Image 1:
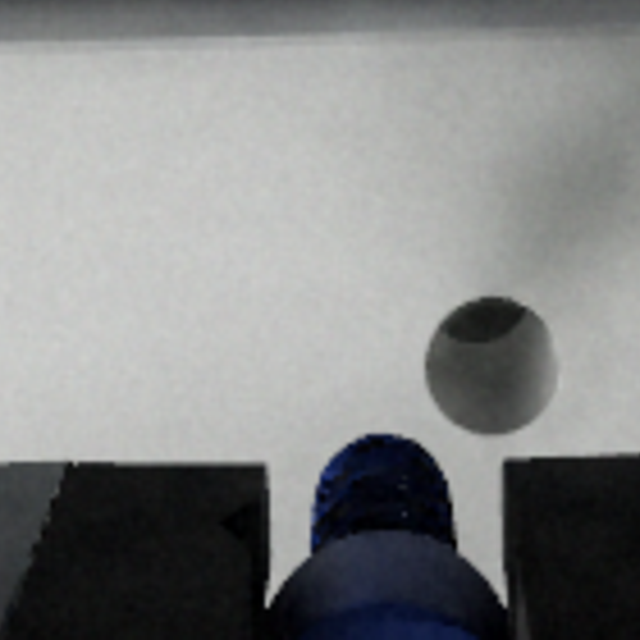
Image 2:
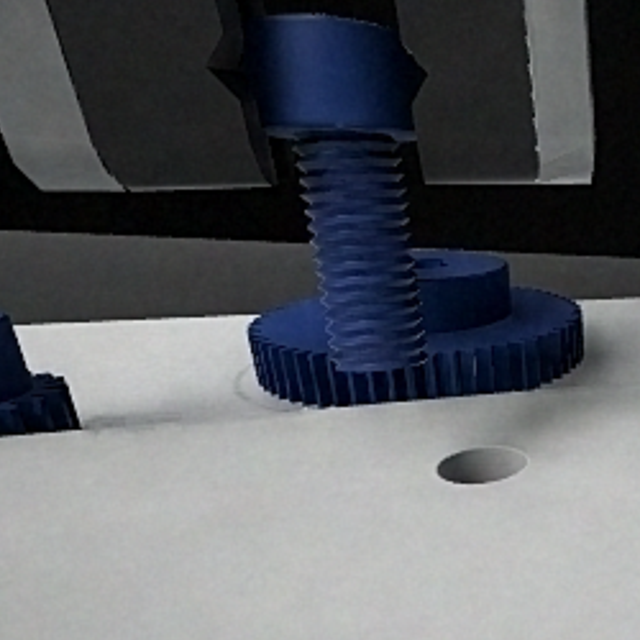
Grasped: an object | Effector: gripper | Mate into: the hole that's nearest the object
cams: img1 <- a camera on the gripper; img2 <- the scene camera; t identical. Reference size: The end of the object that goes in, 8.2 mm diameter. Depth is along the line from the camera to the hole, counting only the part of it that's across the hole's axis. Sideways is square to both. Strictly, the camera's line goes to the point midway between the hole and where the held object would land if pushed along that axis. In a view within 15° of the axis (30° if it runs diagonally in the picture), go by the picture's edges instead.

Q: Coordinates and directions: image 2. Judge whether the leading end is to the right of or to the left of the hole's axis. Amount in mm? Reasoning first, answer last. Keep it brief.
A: Leading end at (381, 363), hole at (482, 463)
Gap along the axis ≈ 12.7 mm
Pushed straight in, it lands at (400, 482)
Its miss has a component of 84.4 px left
Scale that way ≈ 10.45 px/mm
Offset = 84.4 / 10.45 = 8.1 mm
Answer: Left, 8.1 mm

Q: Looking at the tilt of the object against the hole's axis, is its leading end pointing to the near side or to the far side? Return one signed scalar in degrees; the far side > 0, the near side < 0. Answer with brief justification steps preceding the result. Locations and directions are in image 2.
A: If it were straight, the object would be seen about 73° from end-on
It's seen about 81° from end-on
Its tail end leans 81 - 73 = 8° to the far side, so its leading end points to the near side
Answer: -8

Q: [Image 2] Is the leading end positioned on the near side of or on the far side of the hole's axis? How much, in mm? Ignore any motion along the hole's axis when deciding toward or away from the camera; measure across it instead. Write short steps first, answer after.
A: Image 2: leading end at (381, 363), hole at (482, 463)
Image 1: leading end at (382, 504), hole at (493, 366)
Let g be the gap along the axis, d the offset away from image 2's camera, and s the offset to the right in image 2
s ≈ -8.1 mm
In image 2 it looks 10.6 mm out along the axis: 0.91 g + 0.42 d + 0.02 s = 10.6
In image 1 it looks 5.8 mm out along the axis: 0.41 g - 0.9 d + 0.13 s = 5.8
Solving: g = 12.7 mm, d = -1.8 mm
Answer: Near side, 1.8 mm

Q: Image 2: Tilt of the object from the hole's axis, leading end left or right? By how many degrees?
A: Right, 1°
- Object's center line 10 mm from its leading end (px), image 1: (384, 577)
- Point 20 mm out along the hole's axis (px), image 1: (528, 527)
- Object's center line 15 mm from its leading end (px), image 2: (356, 198)
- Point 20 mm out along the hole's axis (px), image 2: (463, 279)
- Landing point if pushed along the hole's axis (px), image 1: (376, 404)
